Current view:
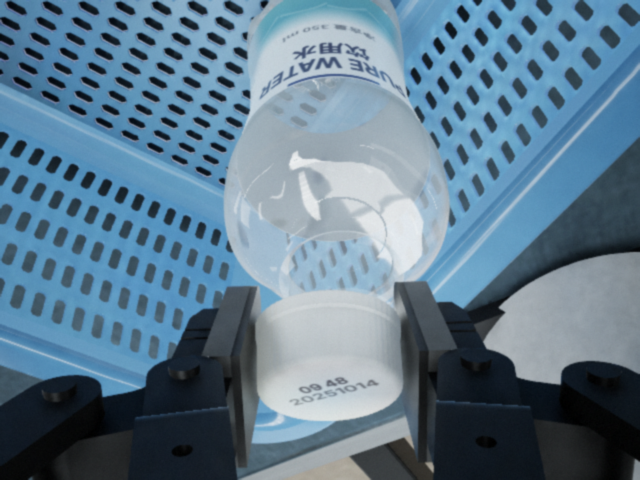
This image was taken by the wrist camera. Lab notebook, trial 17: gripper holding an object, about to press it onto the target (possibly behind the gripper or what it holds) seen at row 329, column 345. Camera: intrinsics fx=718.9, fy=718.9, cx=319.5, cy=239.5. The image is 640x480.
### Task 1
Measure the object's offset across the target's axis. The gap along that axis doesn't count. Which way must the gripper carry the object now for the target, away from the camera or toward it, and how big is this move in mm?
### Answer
Away from the camera, 6.5 mm.
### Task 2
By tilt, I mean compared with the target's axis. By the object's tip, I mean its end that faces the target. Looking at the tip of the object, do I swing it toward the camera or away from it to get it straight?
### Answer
Away
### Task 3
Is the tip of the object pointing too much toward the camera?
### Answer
Yes
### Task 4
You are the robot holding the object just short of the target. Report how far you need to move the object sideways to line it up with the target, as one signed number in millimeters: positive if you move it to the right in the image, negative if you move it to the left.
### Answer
+3.7 mm
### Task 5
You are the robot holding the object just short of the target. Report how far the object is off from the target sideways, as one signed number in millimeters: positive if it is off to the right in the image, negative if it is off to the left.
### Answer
-3.7 mm
